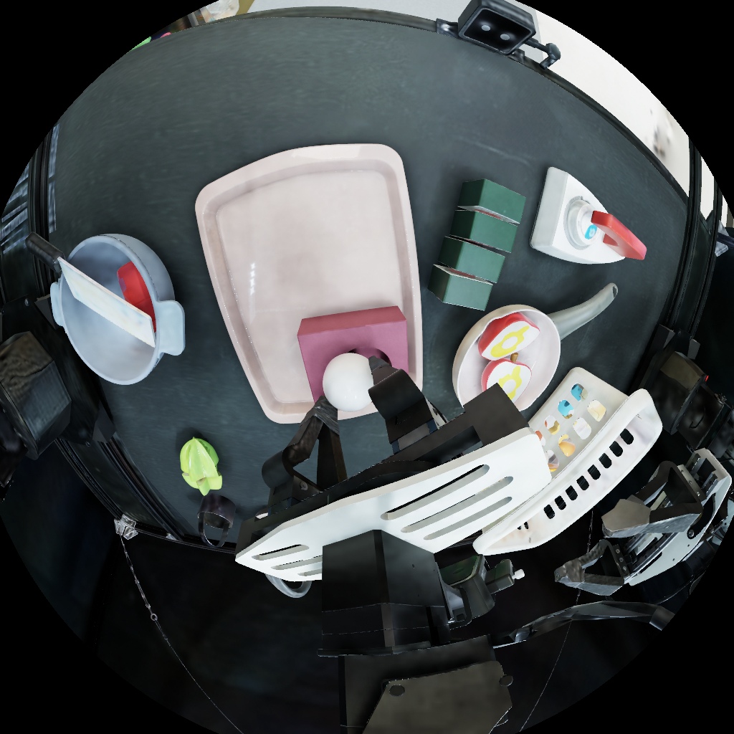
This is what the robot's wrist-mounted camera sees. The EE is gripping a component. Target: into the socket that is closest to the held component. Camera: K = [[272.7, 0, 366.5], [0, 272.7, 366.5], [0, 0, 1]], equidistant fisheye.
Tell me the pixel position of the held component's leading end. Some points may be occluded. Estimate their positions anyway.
(351, 377)
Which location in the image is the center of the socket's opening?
(364, 371)
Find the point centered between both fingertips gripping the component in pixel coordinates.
(352, 381)
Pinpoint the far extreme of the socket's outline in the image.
(367, 393)
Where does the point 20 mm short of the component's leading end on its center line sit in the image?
(349, 391)
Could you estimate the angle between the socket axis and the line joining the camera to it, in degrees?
32.7
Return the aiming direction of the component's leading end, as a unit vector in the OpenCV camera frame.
[0.02, -0.40, 0.92]
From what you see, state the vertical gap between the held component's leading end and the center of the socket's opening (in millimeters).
6.6
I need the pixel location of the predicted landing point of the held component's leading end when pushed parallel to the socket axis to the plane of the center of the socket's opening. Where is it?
(350, 372)
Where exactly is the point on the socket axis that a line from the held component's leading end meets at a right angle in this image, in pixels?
(365, 376)
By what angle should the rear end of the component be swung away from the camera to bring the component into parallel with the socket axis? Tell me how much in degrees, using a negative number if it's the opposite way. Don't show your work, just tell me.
8.6
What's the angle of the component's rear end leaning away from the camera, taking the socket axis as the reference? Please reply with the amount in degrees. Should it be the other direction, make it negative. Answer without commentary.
-8.6
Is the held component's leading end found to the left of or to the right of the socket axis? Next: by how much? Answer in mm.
10.4 mm left
